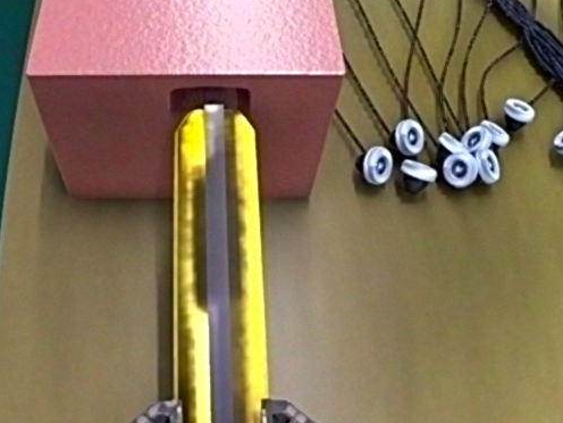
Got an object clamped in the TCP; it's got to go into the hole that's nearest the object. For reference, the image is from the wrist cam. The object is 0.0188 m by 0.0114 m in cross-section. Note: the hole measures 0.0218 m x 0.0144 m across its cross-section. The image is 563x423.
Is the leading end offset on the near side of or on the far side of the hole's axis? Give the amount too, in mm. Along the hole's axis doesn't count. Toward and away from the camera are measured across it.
Near side, 5.0 mm
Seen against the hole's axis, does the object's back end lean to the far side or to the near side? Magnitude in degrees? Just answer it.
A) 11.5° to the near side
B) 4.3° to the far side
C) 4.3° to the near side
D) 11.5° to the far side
B
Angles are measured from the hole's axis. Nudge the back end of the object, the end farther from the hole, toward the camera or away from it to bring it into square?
Toward the camera
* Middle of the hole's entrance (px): (210, 103)
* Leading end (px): (214, 117)
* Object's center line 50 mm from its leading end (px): (219, 321)
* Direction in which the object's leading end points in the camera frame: [-0.03, -0.85, 0.53]
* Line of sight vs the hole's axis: 53.3°
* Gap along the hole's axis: 8.0 mm
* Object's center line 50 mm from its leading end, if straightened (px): (218, 316)
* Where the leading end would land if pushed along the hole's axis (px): (214, 91)
